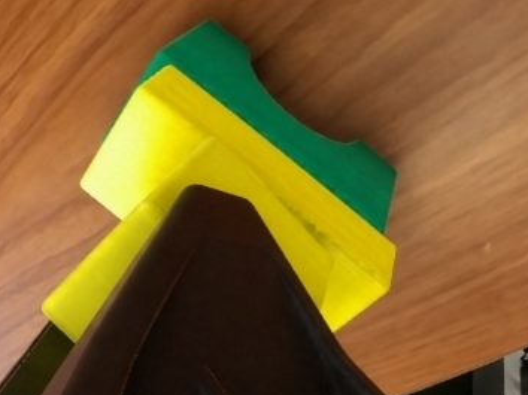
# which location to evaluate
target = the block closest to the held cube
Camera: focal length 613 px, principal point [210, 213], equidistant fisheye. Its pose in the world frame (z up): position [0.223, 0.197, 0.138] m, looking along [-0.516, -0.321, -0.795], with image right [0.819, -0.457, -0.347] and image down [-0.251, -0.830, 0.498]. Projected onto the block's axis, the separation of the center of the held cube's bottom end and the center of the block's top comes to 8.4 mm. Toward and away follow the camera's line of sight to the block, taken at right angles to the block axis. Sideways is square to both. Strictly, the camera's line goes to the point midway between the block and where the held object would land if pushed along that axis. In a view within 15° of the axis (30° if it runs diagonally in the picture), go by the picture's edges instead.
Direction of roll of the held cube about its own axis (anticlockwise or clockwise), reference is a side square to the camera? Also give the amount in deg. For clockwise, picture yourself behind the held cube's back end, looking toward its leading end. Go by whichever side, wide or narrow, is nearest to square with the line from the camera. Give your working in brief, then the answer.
Across its leading end, its midline runs from [161, 183] to [280, 302]
Square to the camera, that would run from [151, 198] to [293, 290]
So it's rolled about 15° clockwise
So: Clockwise, 15 degrees
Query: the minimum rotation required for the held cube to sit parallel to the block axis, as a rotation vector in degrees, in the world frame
[4, -4, 0]
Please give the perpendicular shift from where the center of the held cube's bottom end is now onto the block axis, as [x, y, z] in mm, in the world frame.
[-3.9, -2.6, 0.0]
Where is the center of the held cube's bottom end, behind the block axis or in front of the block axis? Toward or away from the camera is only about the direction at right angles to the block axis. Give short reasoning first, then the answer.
Leading end at [222, 244], block at [225, 236]
Gap along the axis ≈ 8.4 mm
Pushed straight on, it lands at [236, 220]
Its miss has a component of 19.5 px toward the viewer
Scale that way ≈ 4.16 px/mm
Offset = 19.5 / 4.16 = 4.7 mm
So: In front
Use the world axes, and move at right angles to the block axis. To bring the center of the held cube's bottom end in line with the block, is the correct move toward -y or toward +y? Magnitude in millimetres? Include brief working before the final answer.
Move to the right ≈ -0.2 mm, along [0.59, -0.81, 0.00]
Move away from the viewer ≈ 4.7 mm, along [-0.81, -0.59, 0.00]
y: -0.2 × -0.81 + 4.7 × -0.59 = -2.6 mm
So: -y, 2.6 mm
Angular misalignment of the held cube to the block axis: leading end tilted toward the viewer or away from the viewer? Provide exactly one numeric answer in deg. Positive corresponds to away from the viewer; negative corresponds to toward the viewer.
6
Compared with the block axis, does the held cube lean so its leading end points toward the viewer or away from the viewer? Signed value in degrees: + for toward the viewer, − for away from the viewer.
-6
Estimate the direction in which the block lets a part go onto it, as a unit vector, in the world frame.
[0.00, 0.00, -1.00]
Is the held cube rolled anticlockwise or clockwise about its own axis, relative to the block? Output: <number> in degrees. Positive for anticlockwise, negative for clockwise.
-7
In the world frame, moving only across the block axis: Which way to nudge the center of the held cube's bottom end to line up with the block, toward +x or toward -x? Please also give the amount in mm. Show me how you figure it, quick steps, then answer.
Move to the right ≈ -0.2 mm, along [0.59, -0.81, 0.00]
Move away from the viewer ≈ 4.7 mm, along [-0.81, -0.59, 0.00]
x: -0.2 × 0.59 + 4.7 × -0.81 = -3.9 mm
So: -x, 3.9 mm
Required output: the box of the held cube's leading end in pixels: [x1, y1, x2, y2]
[116, 131, 339, 338]
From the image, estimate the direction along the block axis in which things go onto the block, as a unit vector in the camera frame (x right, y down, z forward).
[0.35, -0.50, 0.79]
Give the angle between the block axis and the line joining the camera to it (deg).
38 degrees
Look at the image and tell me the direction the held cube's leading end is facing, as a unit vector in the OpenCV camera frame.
[0.32, -0.42, 0.85]
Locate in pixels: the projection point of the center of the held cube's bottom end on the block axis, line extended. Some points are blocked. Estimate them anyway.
[210, 260]
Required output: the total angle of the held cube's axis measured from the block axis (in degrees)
6 degrees
